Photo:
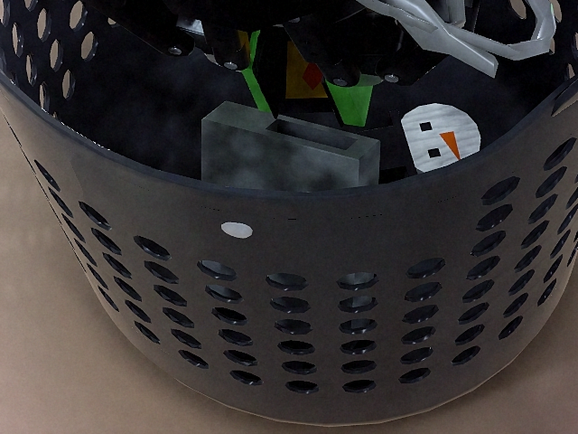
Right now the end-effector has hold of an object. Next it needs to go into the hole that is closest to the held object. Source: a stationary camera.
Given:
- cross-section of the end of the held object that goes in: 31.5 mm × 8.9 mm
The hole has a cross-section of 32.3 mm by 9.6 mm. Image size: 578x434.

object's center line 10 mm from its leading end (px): (311, 82)

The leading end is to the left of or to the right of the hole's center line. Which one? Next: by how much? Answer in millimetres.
1 mm left

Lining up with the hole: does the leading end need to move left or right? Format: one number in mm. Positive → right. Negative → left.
+1

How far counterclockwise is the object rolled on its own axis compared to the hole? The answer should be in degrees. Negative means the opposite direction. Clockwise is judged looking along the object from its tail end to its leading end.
+35.1

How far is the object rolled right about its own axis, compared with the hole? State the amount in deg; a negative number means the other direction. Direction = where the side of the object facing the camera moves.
+35.1
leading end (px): (310, 108)
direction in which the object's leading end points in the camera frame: [-0.03, 0.87, 0.48]

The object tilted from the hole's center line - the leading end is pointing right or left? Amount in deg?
0.7° left
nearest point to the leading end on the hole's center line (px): (311, 108)

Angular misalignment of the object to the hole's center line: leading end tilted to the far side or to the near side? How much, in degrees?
0.5° to the near side

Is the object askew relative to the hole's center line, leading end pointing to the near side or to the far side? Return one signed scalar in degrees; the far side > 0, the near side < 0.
-0.5
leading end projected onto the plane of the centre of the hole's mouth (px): (309, 134)

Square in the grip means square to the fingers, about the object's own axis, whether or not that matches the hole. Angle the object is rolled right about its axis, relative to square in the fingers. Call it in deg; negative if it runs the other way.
+22.9
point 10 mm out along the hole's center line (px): (311, 109)
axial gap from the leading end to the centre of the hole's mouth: 10 mm
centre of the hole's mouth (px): (311, 134)

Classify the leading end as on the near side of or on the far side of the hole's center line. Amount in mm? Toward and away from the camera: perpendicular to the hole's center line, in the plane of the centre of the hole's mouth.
0 mm

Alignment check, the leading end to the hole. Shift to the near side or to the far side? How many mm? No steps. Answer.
0 mm
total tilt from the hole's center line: 0.8°
